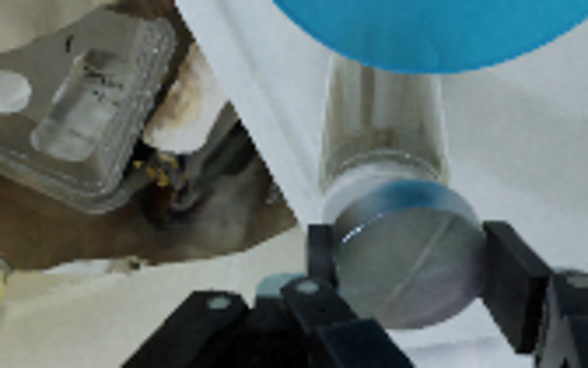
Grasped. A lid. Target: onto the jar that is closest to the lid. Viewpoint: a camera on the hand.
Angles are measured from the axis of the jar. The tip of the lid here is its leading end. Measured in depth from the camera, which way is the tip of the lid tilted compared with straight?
Away from the camera
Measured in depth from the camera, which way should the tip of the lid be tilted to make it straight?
Toward the camera
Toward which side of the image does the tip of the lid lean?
Left
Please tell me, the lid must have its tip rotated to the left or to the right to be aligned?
To the right.
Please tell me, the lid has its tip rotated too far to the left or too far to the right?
Too far to the left.
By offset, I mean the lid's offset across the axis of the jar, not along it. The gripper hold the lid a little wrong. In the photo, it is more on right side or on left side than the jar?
Right side
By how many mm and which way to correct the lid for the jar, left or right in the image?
5.6 mm left
